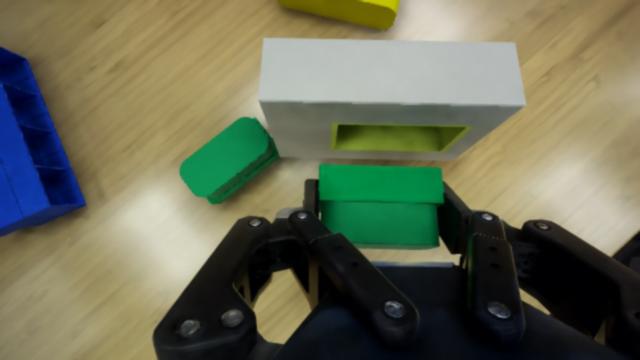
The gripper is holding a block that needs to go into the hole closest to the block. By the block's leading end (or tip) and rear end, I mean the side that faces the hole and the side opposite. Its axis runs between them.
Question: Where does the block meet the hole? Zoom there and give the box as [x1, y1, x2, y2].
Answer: [240, 30, 540, 330]
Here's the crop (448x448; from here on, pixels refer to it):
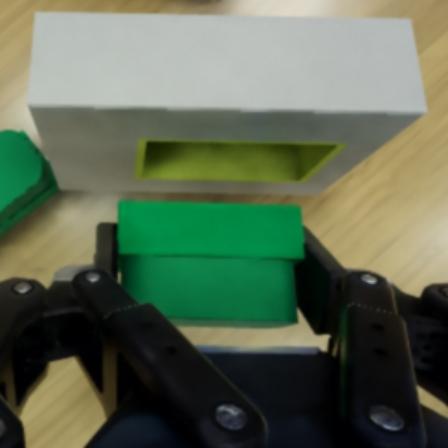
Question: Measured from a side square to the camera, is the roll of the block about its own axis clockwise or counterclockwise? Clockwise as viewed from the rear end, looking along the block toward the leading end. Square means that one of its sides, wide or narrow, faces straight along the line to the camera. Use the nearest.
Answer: clockwise
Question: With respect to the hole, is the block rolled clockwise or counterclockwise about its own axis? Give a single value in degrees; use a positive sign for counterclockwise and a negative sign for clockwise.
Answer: 0
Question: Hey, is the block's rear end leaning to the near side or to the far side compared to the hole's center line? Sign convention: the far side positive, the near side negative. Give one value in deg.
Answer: -2
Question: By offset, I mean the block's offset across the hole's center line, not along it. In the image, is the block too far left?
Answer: Yes
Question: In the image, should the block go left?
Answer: No
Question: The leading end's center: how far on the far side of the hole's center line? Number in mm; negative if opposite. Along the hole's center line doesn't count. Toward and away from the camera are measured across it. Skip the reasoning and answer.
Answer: -2.6
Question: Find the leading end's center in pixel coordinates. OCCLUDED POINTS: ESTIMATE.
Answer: [201, 217]
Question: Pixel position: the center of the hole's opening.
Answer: [230, 163]
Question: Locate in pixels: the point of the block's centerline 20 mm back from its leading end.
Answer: [203, 269]
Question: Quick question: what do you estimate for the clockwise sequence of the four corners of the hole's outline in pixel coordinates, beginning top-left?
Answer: [146, 141], [338, 145], [299, 181], [141, 178]
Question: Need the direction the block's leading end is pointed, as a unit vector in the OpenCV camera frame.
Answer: [0.03, -0.95, 0.31]
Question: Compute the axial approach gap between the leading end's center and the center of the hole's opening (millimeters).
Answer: 22.2 mm
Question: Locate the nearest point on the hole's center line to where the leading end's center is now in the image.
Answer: [232, 217]
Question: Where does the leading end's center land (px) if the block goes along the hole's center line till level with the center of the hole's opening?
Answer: [200, 162]
